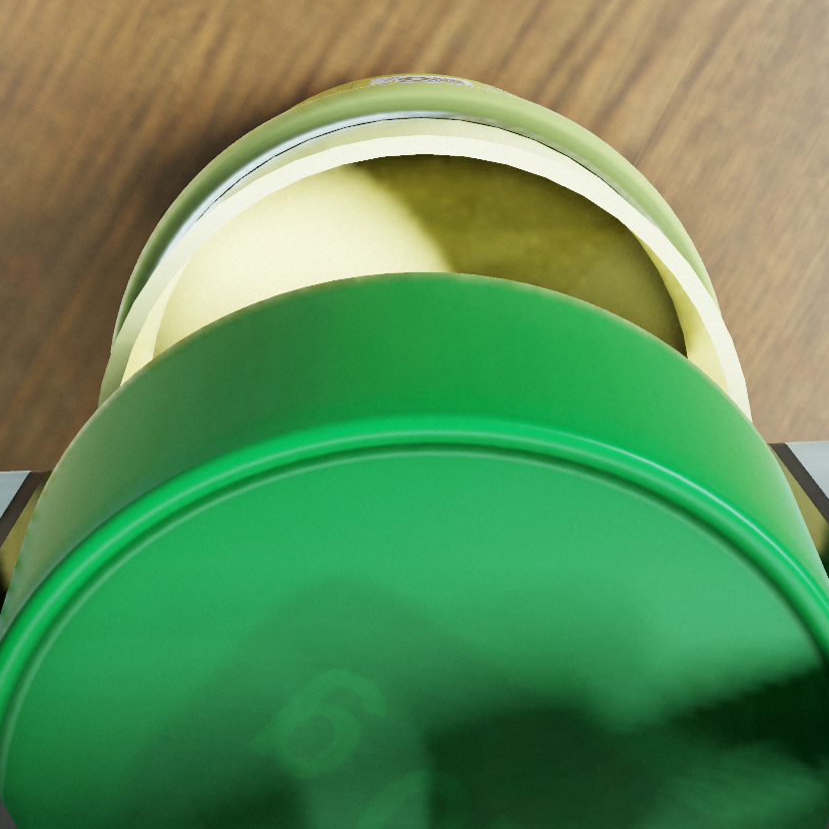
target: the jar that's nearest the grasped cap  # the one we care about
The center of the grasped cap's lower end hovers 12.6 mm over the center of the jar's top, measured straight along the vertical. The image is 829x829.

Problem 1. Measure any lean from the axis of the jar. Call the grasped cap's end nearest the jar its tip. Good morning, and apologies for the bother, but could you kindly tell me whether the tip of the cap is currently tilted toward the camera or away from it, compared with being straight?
Toward
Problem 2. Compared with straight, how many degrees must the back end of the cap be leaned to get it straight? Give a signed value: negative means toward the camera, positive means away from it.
-12°
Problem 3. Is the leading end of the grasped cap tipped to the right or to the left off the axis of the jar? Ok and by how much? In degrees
0°
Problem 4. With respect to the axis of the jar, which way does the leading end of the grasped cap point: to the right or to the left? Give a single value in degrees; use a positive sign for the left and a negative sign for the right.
0
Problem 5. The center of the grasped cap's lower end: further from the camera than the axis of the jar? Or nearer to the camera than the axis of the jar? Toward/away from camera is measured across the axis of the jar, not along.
Further
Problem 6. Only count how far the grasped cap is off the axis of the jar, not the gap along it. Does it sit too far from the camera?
Yes.
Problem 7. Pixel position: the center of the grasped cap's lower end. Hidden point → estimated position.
[417, 641]
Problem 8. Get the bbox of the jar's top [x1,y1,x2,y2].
[91, 135, 751, 776]
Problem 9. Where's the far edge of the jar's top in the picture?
[438, 779]
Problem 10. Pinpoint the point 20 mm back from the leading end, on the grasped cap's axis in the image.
[425, 807]
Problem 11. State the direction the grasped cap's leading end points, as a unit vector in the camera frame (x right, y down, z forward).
[-0.03, -0.33, 0.94]
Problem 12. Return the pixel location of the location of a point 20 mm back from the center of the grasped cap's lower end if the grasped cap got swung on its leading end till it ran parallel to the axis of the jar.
[421, 755]
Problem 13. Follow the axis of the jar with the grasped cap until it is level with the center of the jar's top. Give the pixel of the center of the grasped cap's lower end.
[415, 585]
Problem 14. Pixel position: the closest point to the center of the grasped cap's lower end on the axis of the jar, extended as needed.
[426, 509]
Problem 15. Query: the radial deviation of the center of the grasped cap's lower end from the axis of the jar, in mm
11.7 mm
